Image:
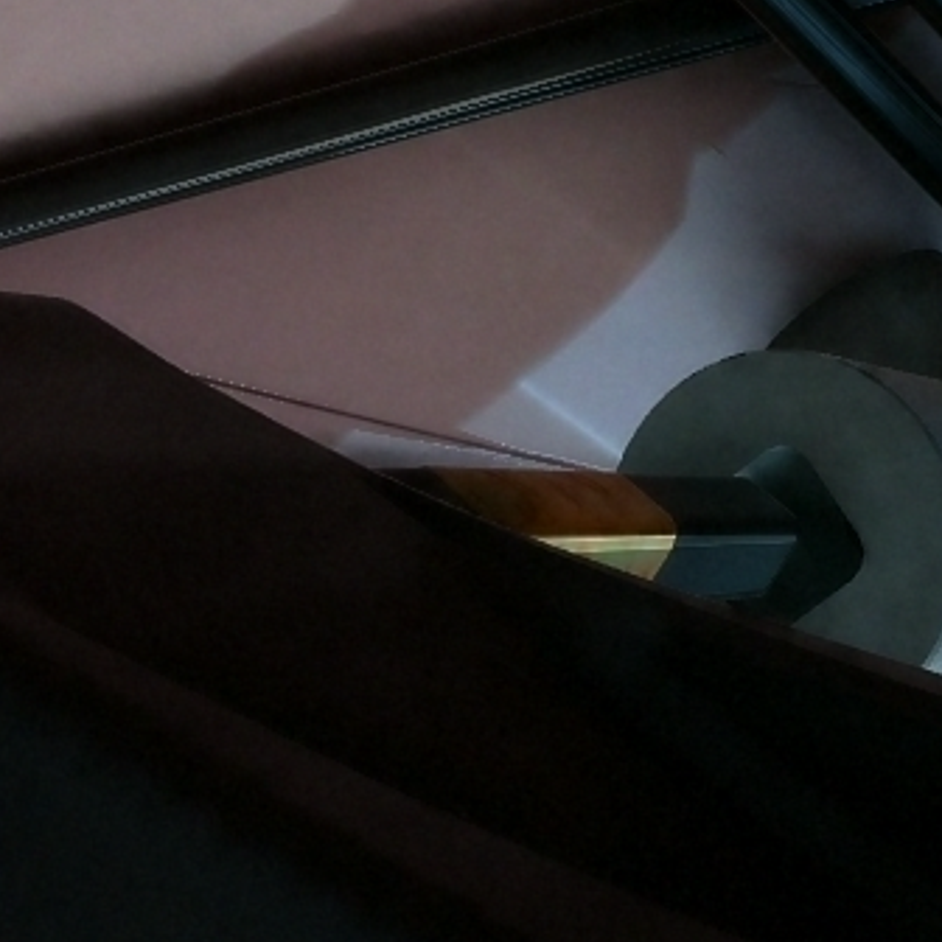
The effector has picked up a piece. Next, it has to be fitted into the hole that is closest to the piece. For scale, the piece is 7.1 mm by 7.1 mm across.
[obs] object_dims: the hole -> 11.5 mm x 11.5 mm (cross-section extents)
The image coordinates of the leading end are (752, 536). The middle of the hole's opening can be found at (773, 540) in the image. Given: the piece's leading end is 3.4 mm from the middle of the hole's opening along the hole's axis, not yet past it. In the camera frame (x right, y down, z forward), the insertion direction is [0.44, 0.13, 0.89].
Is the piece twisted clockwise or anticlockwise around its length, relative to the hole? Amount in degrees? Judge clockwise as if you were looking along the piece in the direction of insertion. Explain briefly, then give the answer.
Across its leading end, its midline runs from (727, 575) to (777, 496)
Matched to the hole, that would run from (717, 563) to (787, 508)
So it's rolled about 19° anticlockwise
Final answer: Anticlockwise, 19 degrees
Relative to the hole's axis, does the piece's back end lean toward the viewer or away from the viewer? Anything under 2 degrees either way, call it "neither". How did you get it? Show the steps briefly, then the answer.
If it were straight, the piece would be seen about 22° from end-on
It's seen about 28° from end-on
Its back end leans 28 - 22 = 6° away from the viewer, so its leading end points toward the viewer
Final answer: Away
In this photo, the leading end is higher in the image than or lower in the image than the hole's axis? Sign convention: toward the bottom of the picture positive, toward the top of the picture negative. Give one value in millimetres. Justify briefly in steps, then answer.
Leading end at (752, 536), hole at (773, 540)
Gap along the axis ≈ 3.4 mm
Pushed straight in, it lands at (769, 535)
Its miss has a component of 5.4 px toward the top of the picture
Scale that way ≈ 13.7 px/mm
Offset = 5.4 / 13.7 = 0.4 mm
Final answer: -0.4
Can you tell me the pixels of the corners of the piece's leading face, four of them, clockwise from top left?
(742, 468), (813, 526), (762, 605), (693, 546)
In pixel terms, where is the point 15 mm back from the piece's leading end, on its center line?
(644, 540)
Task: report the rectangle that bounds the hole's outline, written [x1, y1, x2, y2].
[675, 432, 876, 650]
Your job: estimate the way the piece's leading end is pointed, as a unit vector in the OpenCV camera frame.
[0.52, 0.13, 0.84]
